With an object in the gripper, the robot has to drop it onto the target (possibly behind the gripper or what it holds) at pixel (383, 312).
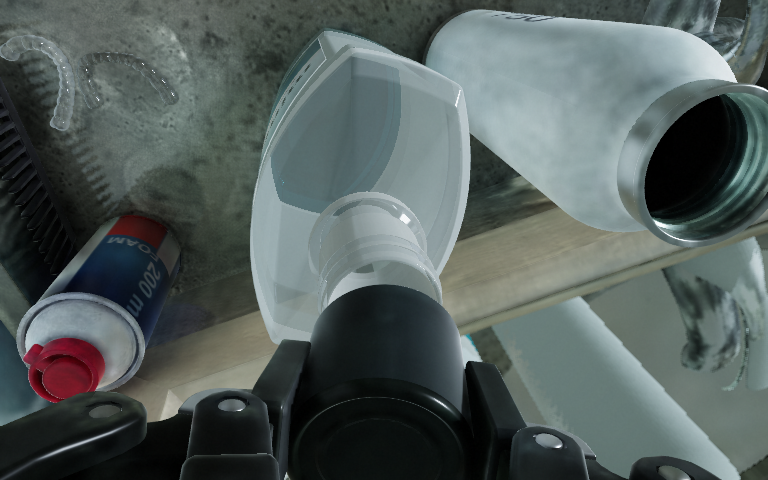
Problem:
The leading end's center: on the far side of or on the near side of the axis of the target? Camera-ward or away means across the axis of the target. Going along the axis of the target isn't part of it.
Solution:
far side

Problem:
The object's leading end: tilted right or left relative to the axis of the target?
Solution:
right

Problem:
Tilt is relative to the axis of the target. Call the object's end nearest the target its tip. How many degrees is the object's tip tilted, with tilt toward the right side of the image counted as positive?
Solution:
10.3°
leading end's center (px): (385, 348)
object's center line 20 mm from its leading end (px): (382, 397)
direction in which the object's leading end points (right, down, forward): [0.04, -0.41, 0.91]
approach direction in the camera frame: [-0.14, -0.41, 0.90]
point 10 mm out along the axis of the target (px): (388, 332)
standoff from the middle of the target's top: 6 mm
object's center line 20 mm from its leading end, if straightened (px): (397, 396)
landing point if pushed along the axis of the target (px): (382, 335)
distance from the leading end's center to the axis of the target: 8 mm
